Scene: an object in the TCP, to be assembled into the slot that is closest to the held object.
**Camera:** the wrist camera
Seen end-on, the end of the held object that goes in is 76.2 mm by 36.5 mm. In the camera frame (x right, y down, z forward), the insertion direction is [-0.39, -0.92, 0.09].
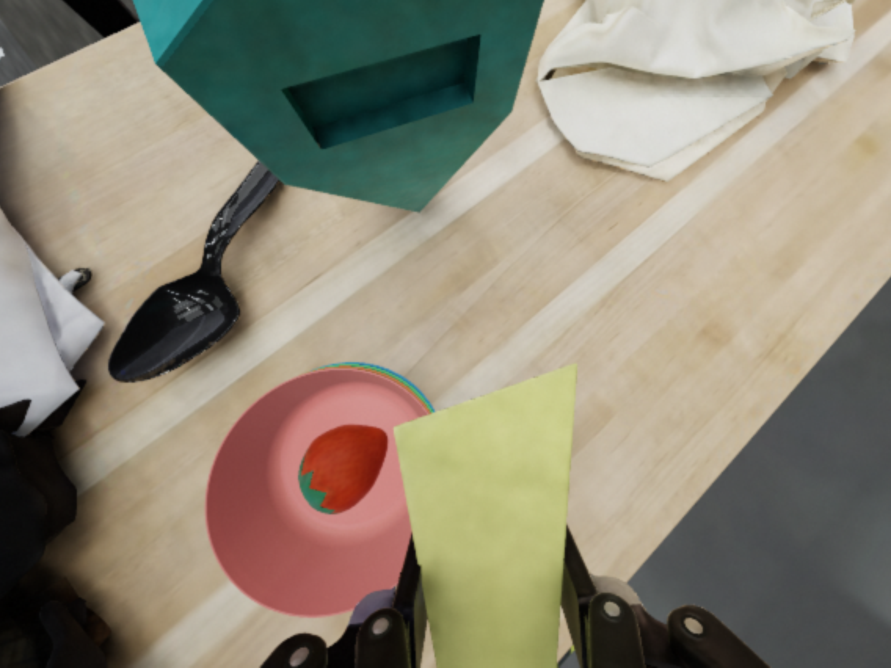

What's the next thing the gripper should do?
Tilt the object's rear end 4.1° to the right and 13.6° further from the camera, pivoting on its leading end. Roll it 2.3° clockwise, as seen from its rear end. Move the object 12.2 mm to the right and 16.2 mm nearer to the camera. Then push it straight in.
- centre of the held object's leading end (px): (487, 395)
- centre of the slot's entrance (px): (393, 97)
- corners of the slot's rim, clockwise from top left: (280, 89), (481, 34), (473, 102), (321, 149)
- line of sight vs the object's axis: 88.5°
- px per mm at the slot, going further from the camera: 1.7
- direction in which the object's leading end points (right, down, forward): [-0.32, -0.89, 0.32]
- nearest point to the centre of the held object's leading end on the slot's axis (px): (517, 391)
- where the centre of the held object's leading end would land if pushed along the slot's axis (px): (378, 130)
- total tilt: 14.1°
